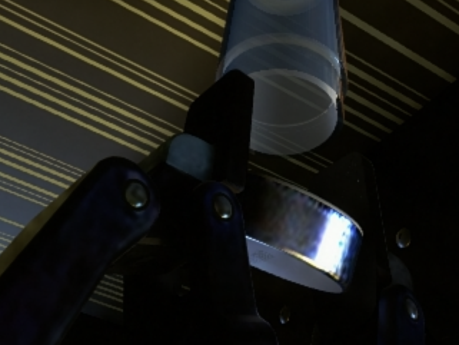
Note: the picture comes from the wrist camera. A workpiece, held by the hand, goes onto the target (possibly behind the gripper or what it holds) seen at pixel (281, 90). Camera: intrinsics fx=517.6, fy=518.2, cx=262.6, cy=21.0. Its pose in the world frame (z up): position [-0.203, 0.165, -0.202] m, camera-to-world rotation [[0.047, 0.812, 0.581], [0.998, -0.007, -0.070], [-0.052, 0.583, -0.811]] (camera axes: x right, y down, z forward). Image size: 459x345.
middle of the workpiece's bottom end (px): [278, 203]
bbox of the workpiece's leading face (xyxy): [199, 163, 363, 240]
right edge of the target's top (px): [346, 93]
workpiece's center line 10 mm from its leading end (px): [265, 242]
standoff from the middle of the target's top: 42 mm
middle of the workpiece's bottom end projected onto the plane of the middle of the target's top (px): [282, 90]
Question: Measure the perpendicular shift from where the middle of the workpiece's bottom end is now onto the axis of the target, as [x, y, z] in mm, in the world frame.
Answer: [0.0, -0.5, 0.0]
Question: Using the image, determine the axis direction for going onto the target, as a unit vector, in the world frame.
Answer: [0.00, 0.00, -1.00]
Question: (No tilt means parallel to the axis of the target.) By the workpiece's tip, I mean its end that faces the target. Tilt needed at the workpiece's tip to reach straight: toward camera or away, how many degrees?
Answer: Away, 21°
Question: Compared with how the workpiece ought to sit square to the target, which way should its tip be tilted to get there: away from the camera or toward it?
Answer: Away from the camera
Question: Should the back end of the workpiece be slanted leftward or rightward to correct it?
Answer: It should be slanted rightward.
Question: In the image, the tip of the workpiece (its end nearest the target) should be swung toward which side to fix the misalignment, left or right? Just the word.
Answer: left
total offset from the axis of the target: 0 mm
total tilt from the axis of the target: 28 degrees
